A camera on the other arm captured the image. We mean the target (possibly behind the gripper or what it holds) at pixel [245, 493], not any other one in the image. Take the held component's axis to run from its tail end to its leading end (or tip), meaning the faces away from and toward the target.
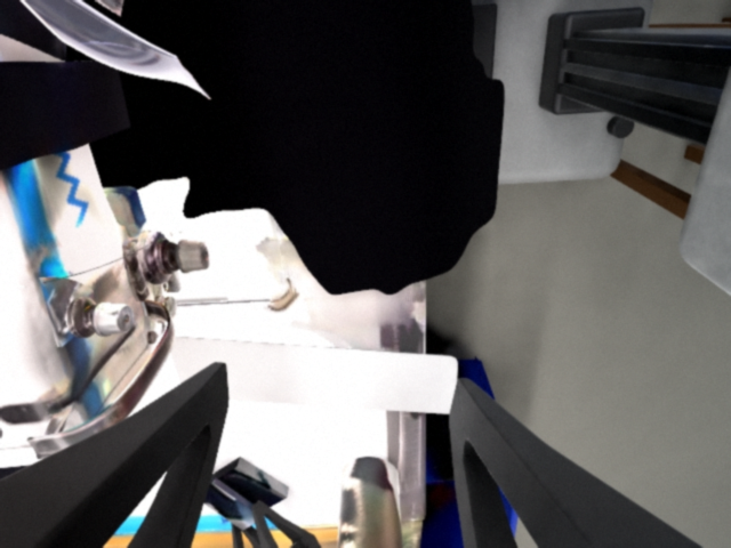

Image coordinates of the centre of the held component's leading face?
(230, 501)
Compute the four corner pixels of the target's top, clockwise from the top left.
(202, 489), (235, 465), (286, 498), (253, 519)
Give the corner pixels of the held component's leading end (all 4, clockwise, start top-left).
(195, 490), (213, 475), (265, 512), (246, 525)
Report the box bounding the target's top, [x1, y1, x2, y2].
[202, 465, 286, 519]
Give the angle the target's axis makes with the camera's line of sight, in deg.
55.7 degrees
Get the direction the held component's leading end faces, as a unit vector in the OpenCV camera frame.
[0.06, -0.41, 0.91]
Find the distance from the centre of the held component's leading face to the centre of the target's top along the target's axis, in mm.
16.7 mm
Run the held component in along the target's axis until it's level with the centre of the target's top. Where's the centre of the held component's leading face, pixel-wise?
(234, 487)
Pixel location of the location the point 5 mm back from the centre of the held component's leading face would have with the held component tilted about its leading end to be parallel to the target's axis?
(229, 505)
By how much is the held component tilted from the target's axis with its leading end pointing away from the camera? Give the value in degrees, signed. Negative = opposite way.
3.3
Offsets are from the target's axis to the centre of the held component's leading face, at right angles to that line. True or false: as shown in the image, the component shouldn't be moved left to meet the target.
True
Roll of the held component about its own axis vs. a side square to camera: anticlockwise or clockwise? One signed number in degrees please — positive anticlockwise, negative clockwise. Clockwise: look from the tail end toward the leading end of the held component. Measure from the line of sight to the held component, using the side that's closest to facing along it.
-24.6
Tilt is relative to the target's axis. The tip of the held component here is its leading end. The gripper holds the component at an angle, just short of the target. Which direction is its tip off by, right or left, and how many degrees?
Right, 4.6 degrees
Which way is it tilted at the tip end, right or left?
right
